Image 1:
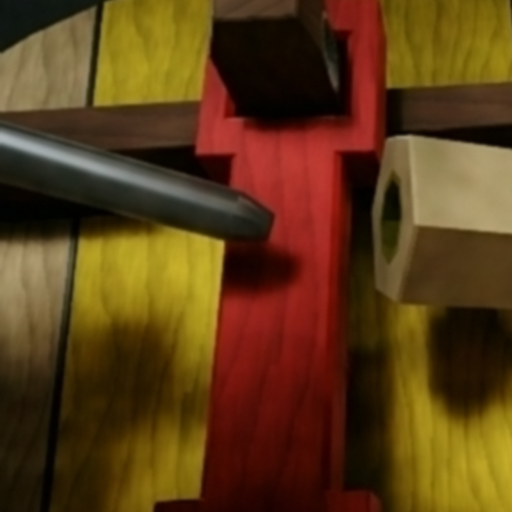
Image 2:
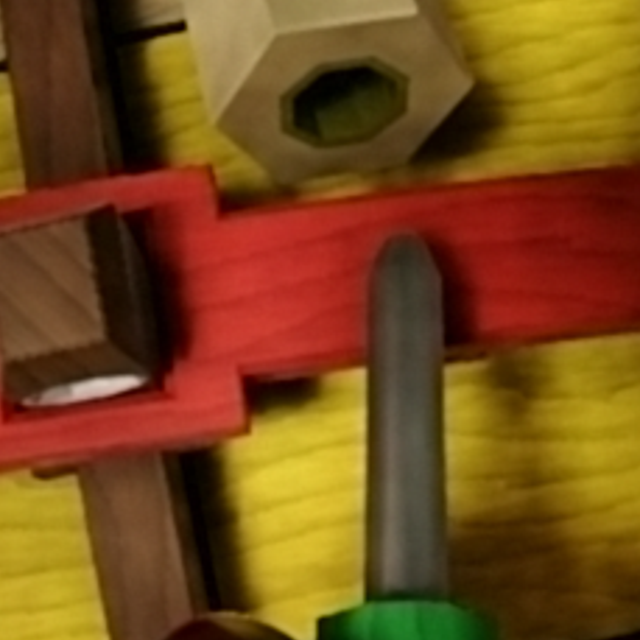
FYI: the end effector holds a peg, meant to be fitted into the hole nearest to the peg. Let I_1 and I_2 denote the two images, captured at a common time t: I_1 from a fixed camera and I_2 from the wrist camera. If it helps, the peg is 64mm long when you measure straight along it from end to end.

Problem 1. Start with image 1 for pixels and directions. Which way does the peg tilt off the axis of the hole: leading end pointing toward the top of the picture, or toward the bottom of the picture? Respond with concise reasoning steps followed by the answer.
Leading end at [272, 226]
30 mm back along its center line: [29, 159]
If it were straight, that would be at [16, 205]
The difference has a component of 48.1 px toward the top of the picture
At about 8.01 px/mm, that's 48.1 / 8.01 = 6.0 mm
Its back end leans asin(6.0 / 30) = 12° that way, so its leading end points toward the bottom of the picture
Answer: Down
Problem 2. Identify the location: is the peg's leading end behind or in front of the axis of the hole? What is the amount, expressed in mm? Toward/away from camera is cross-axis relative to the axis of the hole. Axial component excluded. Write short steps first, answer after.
Image 1: leading end at [272, 226], hole at [390, 217]
Image 2: leading end at [402, 242], hole at [344, 104]
Let g be the gap along the axis, d the offset away from image 1's camera, and s the offset downward in image 1
s ≈ 2.8 mm
In image 1 it looks 16.3 mm out along the axis: 0.97 g + 0.23 d = 16.3
In image 2 it looks 1.5 mm across the axis (right is positive): -0.62 d + 0.78 s = 1.5
Solving: g = 16.5 mm, d = 1.1 mm
Answer: Behind, 1.1 mm
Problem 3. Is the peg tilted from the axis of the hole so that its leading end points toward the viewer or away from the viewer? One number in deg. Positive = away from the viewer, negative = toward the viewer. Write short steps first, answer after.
If it were straight, the peg would be seen about 85° from end-on
It's seen about 91° from end-on
Its back end leans 91 - 85 = 6° away from the viewer, so its leading end points toward the viewer
Answer: -6
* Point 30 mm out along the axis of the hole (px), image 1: [165, 196]
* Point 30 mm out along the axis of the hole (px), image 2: [418, 352]
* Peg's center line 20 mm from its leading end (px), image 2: [404, 428]
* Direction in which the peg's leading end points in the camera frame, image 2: [0.03, -0.92, 0.38]
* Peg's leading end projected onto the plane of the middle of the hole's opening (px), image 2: [363, 115]
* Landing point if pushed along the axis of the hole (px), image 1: [388, 236]
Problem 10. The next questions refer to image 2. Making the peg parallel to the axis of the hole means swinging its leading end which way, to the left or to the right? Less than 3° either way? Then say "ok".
Left
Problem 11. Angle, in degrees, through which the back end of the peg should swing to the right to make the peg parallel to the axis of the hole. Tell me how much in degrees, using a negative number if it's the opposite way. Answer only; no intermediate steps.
13
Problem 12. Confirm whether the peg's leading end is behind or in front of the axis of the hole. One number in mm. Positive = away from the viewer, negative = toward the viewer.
2.6
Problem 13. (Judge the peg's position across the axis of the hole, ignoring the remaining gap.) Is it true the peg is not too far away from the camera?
No
